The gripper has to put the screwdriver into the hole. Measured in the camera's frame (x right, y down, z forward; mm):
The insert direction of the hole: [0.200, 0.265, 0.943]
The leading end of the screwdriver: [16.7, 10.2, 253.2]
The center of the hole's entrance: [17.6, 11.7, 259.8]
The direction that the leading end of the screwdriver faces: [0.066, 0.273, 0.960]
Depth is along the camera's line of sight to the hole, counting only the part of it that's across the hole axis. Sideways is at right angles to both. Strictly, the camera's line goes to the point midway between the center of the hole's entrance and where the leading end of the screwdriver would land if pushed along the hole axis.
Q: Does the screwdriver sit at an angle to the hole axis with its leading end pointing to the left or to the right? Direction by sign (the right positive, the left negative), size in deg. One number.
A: -7
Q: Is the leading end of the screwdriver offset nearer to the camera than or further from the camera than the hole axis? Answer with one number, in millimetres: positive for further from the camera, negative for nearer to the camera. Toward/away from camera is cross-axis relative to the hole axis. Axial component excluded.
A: -0.5
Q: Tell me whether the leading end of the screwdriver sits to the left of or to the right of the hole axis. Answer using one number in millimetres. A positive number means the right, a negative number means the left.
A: +0.2
